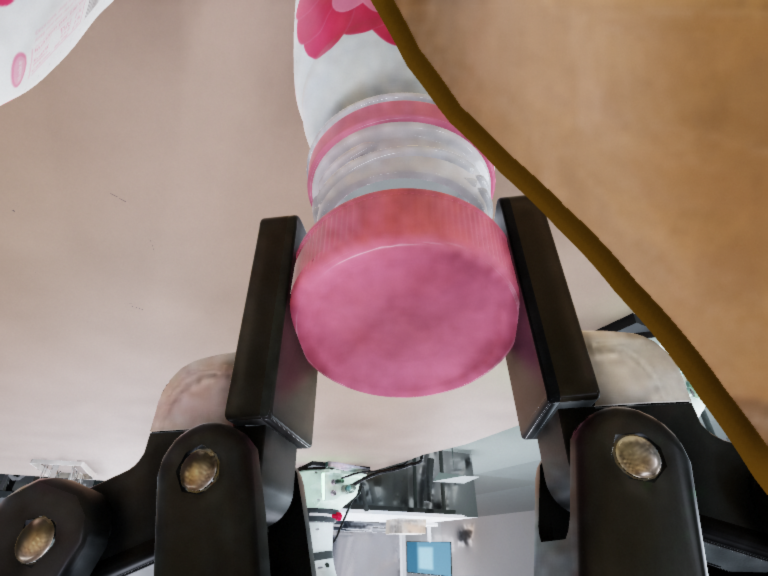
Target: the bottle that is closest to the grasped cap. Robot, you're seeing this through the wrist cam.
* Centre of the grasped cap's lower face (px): (403, 286)
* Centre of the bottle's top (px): (402, 236)
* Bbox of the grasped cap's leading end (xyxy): [292, 187, 515, 356]
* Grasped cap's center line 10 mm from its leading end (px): (404, 325)
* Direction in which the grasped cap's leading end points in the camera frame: [0.01, -0.67, 0.75]
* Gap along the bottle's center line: 12.6 mm
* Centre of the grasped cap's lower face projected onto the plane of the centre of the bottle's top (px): (401, 234)
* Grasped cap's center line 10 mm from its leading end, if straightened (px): (404, 334)
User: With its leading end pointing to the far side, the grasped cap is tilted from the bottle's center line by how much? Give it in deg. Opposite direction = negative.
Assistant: 15
